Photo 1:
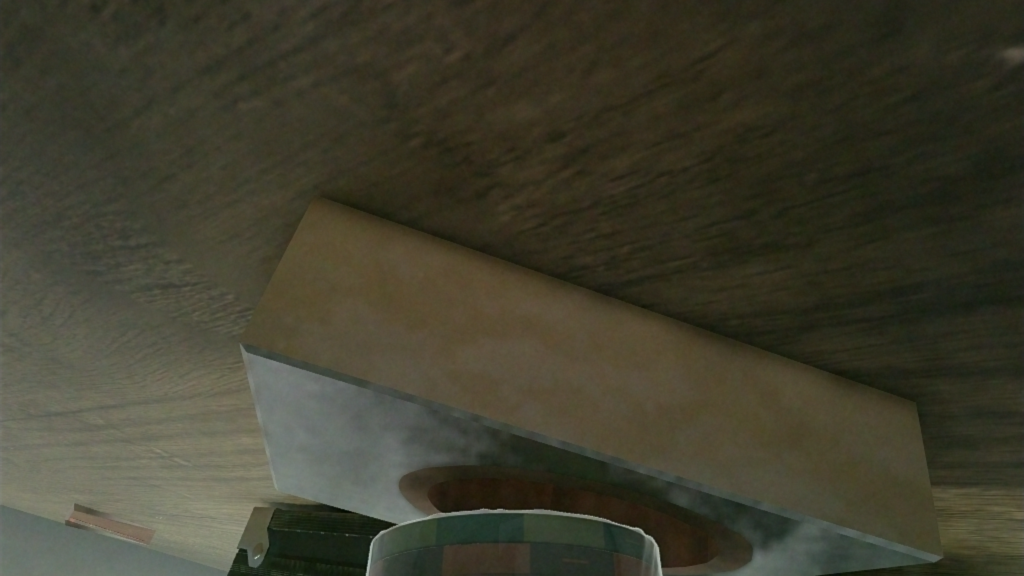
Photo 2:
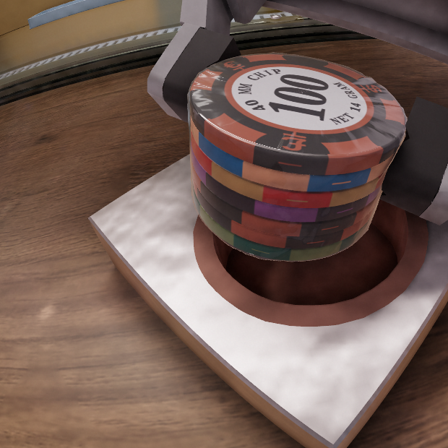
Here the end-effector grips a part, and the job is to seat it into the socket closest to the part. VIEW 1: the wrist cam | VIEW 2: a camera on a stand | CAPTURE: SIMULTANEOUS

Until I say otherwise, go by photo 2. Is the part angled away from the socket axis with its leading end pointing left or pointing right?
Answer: left
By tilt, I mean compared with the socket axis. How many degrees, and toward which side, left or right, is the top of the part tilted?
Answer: 11 degrees, right
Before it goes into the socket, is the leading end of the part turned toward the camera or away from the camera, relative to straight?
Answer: away
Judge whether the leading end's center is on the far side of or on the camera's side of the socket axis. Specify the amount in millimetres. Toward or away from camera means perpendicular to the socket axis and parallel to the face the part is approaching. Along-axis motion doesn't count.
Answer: far side, 5.4 mm
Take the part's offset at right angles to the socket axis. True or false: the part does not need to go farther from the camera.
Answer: True
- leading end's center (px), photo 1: x=514, y=547
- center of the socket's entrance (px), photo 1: x=567, y=528
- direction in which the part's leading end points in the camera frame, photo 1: [0.01, -0.80, 0.59]
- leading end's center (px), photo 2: x=284, y=191
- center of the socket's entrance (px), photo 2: x=310, y=221
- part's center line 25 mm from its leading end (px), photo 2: x=301, y=90
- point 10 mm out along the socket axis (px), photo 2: x=309, y=186
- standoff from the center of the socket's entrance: 4.6 mm
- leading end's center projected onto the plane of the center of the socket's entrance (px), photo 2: x=285, y=206
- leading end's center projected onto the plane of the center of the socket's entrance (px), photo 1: x=520, y=514
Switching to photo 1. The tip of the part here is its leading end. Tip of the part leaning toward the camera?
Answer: No
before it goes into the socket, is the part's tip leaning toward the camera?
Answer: no
